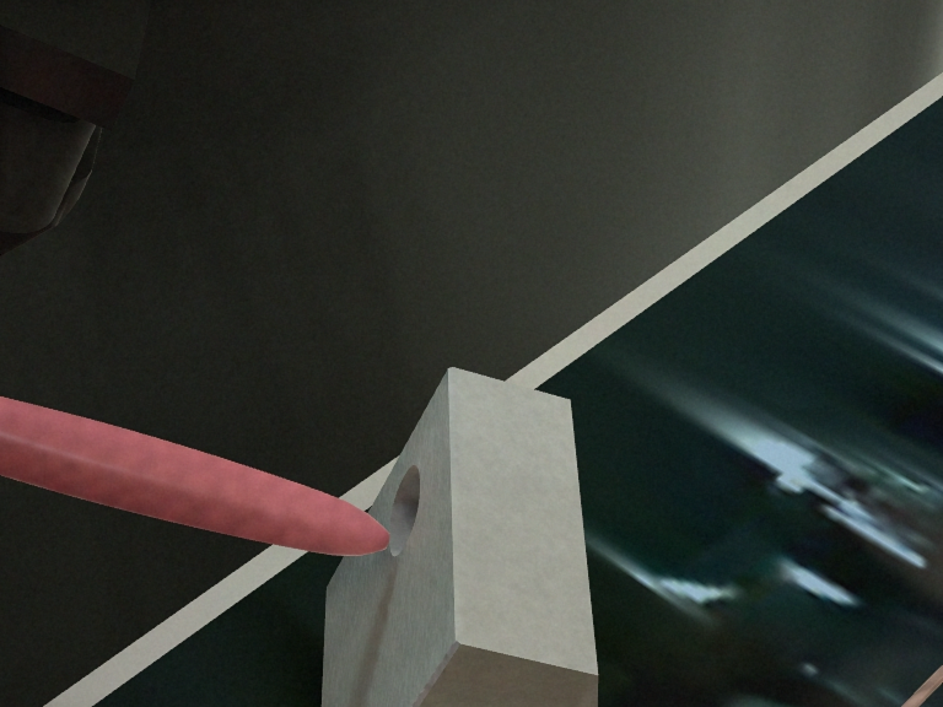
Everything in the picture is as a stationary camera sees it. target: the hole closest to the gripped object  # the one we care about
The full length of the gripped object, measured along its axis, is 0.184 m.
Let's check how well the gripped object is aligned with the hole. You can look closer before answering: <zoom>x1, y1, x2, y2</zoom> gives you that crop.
<zoom>170, 370, 480, 680</zoom>
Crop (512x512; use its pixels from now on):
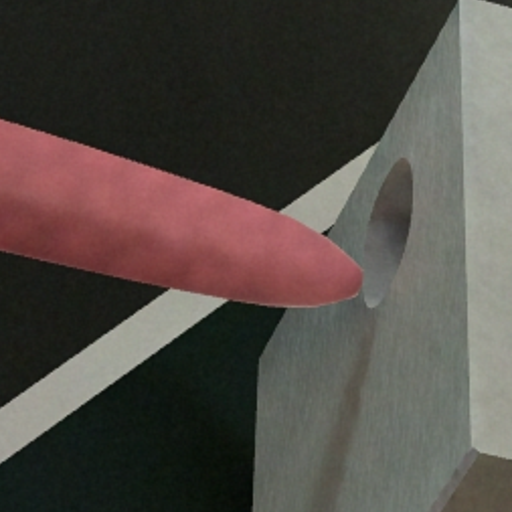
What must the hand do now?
Move the gripped object 5 mm up in the image and 3 mm farther from the camera. Then push it straight in.
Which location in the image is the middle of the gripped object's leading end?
[358, 282]
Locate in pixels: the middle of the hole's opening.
[387, 232]
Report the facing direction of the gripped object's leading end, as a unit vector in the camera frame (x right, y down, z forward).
[0.92, 0.28, 0.29]
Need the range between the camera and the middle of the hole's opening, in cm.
26.2 cm
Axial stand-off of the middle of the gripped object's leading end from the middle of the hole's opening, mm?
2 mm
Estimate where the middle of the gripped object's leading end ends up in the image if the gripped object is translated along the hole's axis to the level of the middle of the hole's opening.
[382, 288]
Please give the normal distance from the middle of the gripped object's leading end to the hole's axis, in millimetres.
6
